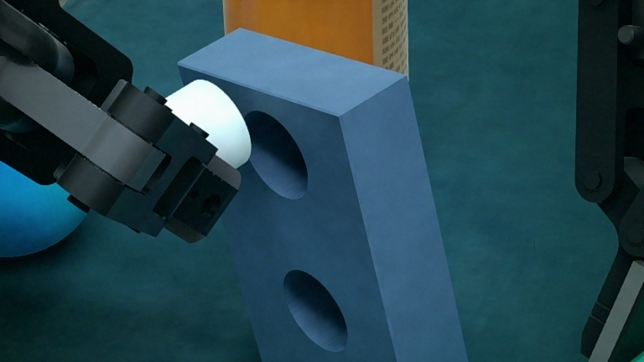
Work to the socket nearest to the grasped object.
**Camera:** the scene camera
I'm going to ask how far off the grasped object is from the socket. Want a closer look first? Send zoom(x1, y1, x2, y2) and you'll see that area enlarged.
zoom(70, 0, 360, 290)
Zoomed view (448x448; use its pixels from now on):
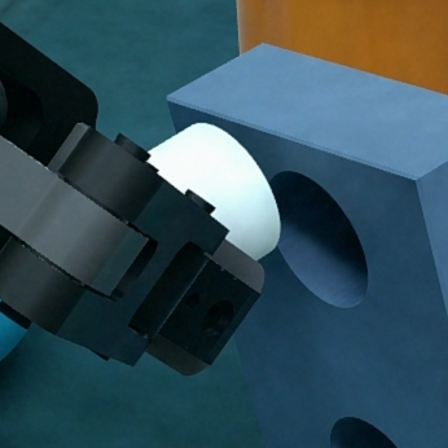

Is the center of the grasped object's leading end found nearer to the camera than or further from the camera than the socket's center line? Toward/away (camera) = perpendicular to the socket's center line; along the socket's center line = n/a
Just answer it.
Further

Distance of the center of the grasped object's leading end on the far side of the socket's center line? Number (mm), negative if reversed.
4.4

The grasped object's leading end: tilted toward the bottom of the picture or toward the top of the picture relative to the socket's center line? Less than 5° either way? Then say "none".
none

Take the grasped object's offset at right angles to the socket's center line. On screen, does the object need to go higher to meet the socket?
No

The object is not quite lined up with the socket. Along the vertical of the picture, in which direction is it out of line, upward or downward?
Upward
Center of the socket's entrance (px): (316, 240)
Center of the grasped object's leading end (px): (231, 188)
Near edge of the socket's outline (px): (349, 221)
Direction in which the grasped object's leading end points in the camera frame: [0.72, -0.49, 0.49]
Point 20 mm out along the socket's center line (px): (225, 295)
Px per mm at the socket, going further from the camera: 2.9
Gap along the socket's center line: 6.5 mm
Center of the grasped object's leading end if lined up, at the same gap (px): (287, 257)
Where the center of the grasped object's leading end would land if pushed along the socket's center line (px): (260, 171)
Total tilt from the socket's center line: 2°
